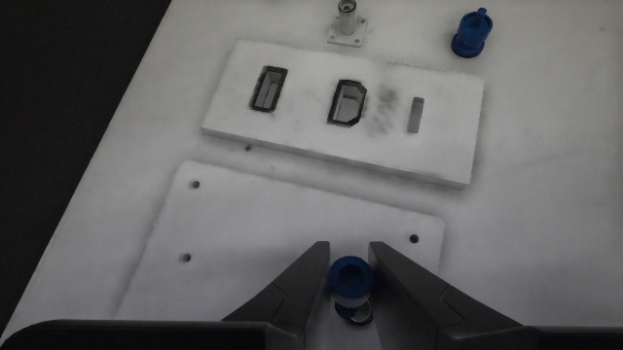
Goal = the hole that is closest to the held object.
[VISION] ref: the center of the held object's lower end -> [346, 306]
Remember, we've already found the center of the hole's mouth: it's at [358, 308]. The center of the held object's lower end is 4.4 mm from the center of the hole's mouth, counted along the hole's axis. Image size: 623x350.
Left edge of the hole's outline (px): [346, 308]
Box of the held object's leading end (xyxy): [334, 294, 358, 319]
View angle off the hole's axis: 1 degree
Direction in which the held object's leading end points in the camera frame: [0.03, 0.60, 0.80]
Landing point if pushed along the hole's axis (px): [346, 306]
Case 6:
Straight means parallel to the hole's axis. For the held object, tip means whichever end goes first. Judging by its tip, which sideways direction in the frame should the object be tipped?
Right
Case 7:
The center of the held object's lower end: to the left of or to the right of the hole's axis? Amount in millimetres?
Left, 4.1 mm
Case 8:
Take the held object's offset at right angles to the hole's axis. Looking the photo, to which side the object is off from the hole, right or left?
Left
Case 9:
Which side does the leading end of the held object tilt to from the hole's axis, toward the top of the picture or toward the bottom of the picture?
Down
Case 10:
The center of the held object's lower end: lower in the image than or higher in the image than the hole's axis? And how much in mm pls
Higher, 0.6 mm
